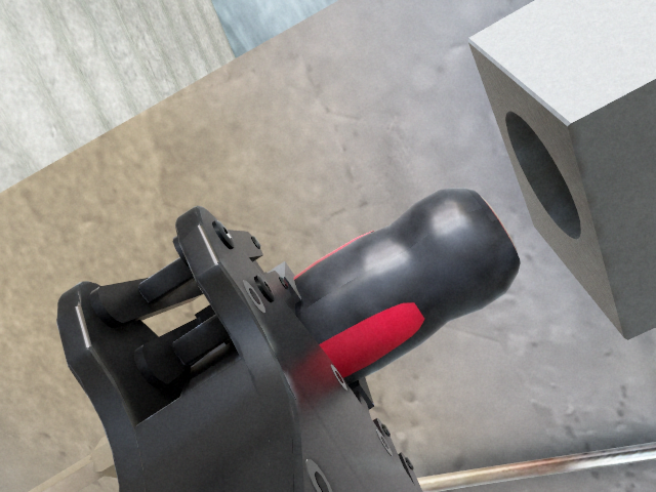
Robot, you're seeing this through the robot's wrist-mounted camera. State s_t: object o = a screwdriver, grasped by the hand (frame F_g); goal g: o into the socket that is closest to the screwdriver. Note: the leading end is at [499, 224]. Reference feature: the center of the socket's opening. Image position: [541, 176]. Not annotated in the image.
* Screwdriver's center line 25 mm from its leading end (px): [411, 277]
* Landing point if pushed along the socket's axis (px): [550, 198]
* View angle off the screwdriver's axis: 82.1 degrees
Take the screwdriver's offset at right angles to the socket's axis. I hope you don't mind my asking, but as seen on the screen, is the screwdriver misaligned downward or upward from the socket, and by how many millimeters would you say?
Downward, 6 mm
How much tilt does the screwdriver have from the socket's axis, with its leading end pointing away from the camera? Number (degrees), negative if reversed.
1.3
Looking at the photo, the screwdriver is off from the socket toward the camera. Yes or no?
No
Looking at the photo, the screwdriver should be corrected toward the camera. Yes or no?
Yes
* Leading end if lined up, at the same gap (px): [489, 203]
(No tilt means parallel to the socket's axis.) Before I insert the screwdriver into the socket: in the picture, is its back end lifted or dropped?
Dropped
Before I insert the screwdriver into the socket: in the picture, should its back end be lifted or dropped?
Lifted
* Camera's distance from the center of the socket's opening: 14.9 cm
